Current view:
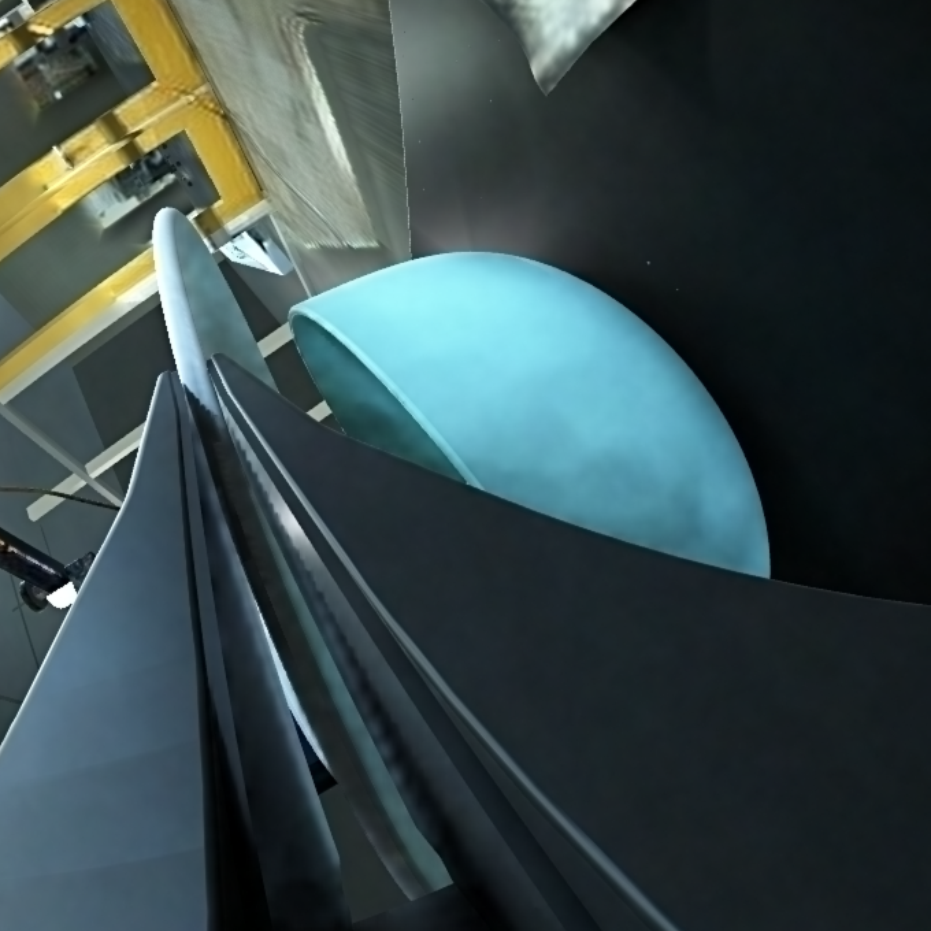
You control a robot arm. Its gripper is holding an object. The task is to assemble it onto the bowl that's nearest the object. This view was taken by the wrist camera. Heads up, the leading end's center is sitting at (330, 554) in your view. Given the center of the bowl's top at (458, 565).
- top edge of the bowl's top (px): (290, 334)
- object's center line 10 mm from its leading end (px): (295, 567)
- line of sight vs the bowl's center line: 84°
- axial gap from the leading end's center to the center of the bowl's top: 27.6 mm
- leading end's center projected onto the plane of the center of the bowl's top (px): (415, 493)
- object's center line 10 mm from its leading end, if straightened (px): (299, 575)

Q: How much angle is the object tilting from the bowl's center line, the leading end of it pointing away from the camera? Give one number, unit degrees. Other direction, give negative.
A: -1

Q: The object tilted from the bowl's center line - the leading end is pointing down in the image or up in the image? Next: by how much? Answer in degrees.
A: down, 13°

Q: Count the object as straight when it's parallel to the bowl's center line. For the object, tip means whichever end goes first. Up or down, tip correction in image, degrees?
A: Up 13°

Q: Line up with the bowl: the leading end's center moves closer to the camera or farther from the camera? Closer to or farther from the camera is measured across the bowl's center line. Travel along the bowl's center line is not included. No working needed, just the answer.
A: farther
